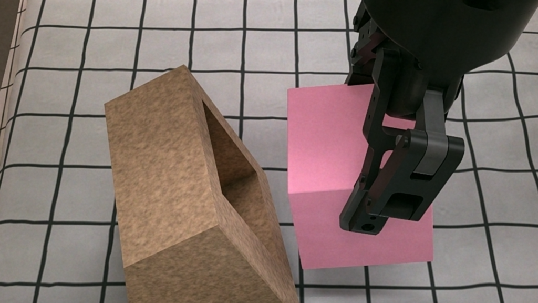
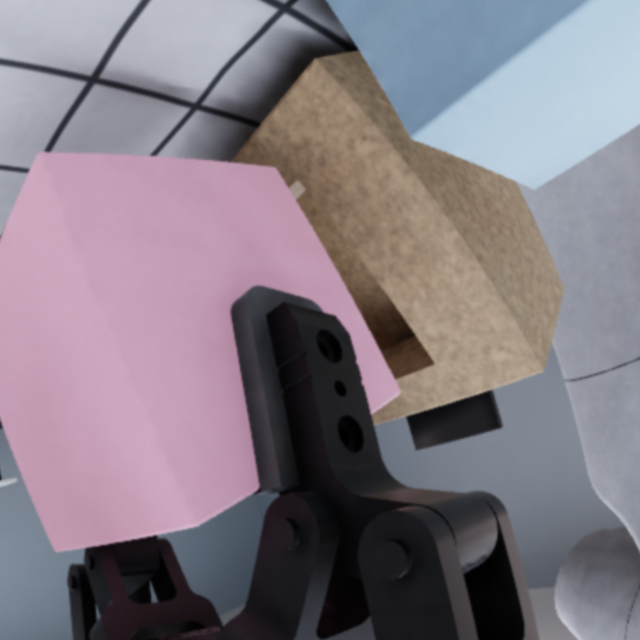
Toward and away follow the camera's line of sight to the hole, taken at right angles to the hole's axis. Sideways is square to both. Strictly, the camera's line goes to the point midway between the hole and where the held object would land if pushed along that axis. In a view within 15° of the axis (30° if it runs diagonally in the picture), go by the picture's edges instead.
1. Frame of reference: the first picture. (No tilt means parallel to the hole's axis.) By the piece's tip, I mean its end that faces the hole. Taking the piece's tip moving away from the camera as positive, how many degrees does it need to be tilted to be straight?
5°
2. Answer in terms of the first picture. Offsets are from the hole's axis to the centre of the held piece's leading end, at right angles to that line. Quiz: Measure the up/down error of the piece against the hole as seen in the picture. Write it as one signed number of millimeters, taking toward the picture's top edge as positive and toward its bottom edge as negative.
-11.1 mm
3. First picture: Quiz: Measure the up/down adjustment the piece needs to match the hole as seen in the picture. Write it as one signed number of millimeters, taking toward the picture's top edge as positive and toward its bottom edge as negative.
+11.1 mm
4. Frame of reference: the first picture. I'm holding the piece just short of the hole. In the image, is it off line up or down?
down
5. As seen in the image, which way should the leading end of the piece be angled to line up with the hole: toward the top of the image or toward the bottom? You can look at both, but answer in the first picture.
bottom
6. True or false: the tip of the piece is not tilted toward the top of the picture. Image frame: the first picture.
False
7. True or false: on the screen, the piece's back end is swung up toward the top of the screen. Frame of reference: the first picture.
False
